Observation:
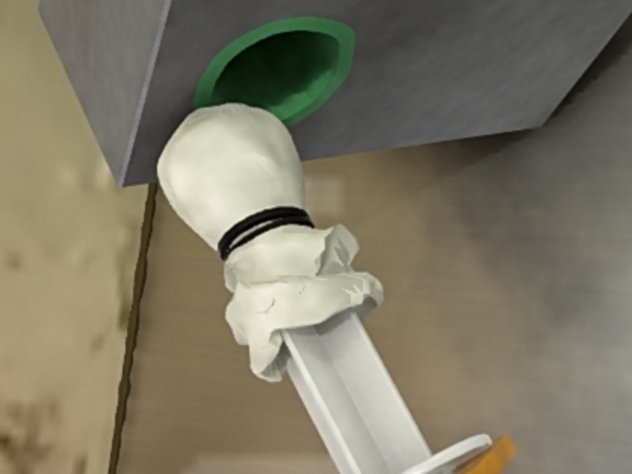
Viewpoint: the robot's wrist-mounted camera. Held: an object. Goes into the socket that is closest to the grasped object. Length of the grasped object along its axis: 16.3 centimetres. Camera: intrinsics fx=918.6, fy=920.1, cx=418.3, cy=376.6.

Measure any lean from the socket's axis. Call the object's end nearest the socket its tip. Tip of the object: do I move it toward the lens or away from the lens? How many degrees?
Away from the lens, 2.8°

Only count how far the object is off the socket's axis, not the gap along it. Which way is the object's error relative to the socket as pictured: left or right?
Left

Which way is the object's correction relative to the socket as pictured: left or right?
Right
